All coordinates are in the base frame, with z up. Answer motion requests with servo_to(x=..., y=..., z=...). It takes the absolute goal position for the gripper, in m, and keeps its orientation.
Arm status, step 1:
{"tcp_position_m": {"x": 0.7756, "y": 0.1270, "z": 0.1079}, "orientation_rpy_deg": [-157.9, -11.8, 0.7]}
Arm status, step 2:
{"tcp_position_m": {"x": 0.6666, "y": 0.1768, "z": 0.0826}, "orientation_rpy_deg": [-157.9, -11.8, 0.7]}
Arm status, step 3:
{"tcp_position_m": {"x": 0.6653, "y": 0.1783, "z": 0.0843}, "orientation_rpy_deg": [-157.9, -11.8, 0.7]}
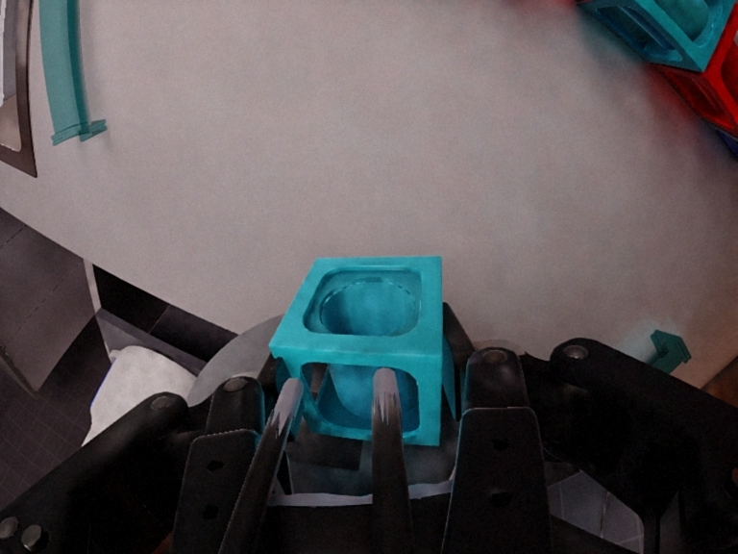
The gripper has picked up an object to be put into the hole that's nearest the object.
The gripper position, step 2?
{"x": 0.6666, "y": 0.1768, "z": 0.0826}
